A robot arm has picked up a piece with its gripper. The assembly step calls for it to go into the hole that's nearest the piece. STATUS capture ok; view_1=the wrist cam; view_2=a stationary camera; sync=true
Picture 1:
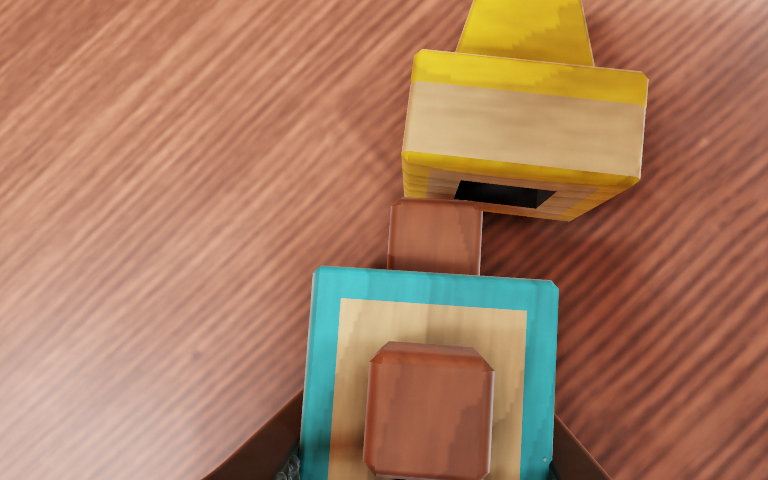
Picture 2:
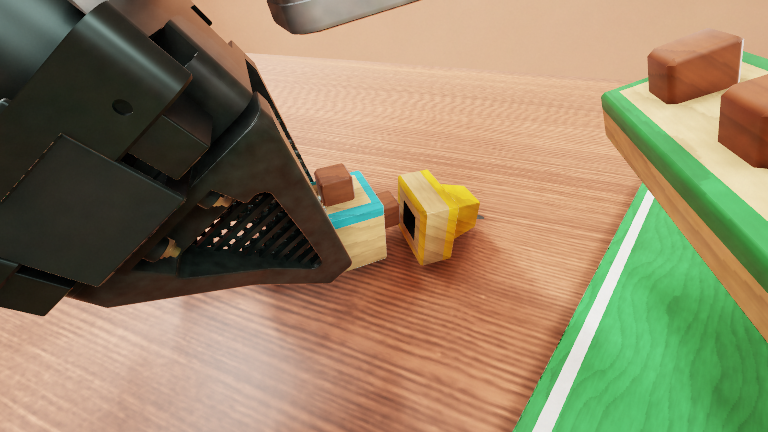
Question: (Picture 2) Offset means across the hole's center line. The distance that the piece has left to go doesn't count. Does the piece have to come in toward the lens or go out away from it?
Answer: in

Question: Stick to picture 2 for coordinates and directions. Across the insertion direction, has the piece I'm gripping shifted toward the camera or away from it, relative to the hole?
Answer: It has shifted away from the camera.

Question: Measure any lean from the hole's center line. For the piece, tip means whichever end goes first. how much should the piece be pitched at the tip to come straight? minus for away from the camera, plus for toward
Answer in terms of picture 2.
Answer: +2°

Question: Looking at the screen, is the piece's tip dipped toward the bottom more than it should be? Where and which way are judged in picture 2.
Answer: No

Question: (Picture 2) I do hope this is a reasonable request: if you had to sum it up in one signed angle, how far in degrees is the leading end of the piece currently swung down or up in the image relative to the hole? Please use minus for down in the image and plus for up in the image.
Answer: +4°

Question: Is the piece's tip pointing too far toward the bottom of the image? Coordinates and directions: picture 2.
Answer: No

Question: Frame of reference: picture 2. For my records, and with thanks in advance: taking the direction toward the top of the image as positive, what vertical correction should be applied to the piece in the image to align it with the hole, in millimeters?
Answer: -7.5 mm
